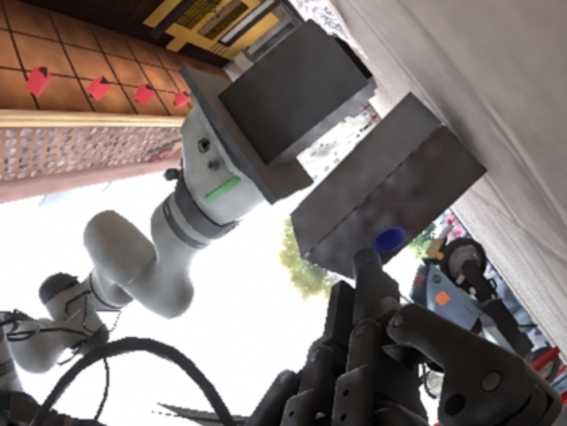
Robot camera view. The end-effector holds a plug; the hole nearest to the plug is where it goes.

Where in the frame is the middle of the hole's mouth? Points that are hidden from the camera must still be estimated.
(389, 240)
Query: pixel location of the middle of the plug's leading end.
(365, 255)
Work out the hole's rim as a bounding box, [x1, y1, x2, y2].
[374, 229, 403, 251]
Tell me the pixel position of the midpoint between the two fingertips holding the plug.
(366, 286)
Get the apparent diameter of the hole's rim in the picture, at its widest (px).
31
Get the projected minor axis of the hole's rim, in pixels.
19
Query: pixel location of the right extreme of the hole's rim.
(403, 233)
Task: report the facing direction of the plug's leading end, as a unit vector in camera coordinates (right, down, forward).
[-0.13, -0.55, 0.82]
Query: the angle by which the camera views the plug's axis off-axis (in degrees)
48.5
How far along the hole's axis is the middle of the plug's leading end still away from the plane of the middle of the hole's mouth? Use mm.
3.0 mm
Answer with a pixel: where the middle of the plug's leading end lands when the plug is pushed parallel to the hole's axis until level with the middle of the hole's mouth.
(363, 251)
